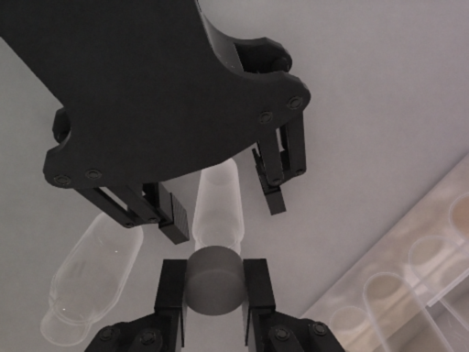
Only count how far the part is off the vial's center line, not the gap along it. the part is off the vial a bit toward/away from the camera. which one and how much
away, 5 mm
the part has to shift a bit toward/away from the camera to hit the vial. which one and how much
toward, 5 mm
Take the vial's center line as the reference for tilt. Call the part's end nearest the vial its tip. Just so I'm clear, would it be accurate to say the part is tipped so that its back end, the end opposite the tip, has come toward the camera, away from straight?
No
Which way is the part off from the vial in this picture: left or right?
left
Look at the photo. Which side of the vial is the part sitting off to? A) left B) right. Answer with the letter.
A
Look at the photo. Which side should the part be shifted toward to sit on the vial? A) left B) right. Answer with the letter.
B
